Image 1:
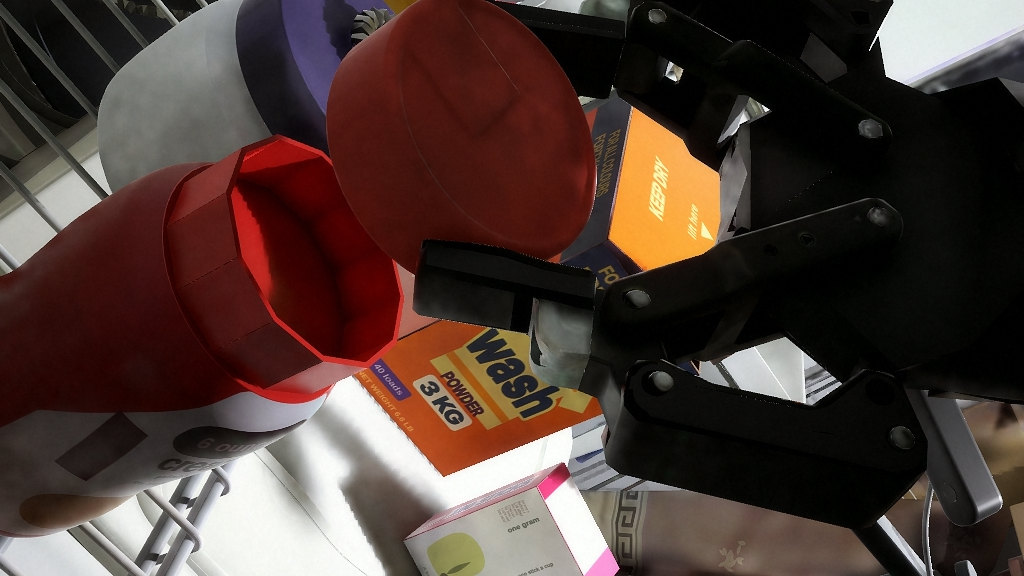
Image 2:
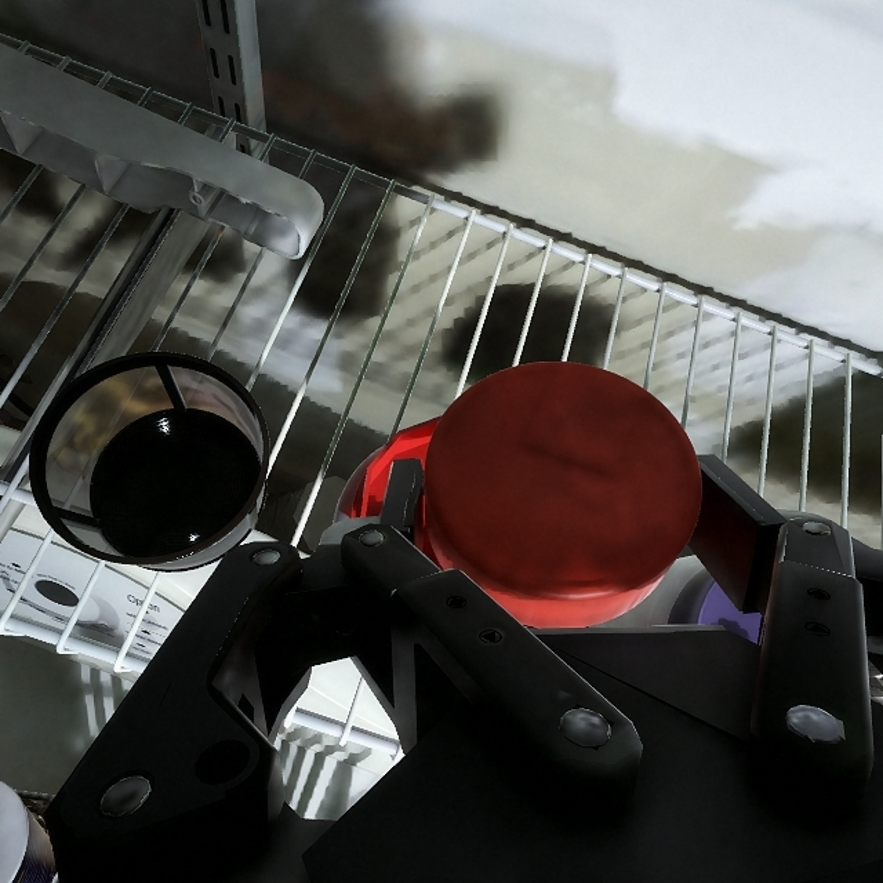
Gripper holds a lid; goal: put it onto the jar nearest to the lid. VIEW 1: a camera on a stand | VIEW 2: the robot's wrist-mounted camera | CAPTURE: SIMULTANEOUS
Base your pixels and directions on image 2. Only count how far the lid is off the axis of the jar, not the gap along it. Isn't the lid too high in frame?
No

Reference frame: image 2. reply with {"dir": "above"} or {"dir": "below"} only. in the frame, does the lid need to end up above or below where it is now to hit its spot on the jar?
{"dir": "above"}

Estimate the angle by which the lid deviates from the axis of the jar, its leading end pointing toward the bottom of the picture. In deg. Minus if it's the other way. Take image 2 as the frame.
11

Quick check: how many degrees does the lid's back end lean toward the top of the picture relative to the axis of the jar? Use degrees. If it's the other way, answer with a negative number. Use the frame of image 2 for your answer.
11

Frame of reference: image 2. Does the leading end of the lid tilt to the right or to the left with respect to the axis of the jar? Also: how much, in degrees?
12° right

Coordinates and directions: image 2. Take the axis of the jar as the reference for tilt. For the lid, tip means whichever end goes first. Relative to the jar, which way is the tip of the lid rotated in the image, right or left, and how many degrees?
Right, 12 degrees

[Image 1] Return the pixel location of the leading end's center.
[438, 161]

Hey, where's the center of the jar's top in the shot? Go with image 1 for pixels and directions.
[323, 248]

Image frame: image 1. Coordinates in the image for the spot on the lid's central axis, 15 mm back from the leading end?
[480, 135]

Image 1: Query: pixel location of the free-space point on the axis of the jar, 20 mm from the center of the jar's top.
[391, 212]

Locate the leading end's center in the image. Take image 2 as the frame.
[549, 507]

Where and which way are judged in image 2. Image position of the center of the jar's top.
[459, 504]

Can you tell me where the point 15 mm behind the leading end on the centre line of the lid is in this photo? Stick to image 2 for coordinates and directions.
[556, 480]

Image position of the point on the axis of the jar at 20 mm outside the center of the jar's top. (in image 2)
[475, 486]

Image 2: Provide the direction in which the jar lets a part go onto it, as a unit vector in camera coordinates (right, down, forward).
[-0.18, 0.34, 0.92]

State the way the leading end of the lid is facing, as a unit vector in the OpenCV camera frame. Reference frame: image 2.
[0.03, 0.52, 0.85]

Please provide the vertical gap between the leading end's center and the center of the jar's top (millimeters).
27.0

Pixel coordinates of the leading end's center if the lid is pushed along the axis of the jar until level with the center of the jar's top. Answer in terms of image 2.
[518, 530]

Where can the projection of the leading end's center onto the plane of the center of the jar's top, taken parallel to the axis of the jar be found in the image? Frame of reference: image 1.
[350, 209]

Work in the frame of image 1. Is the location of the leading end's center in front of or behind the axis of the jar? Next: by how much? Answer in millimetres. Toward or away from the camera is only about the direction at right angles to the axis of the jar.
18.5 mm behind
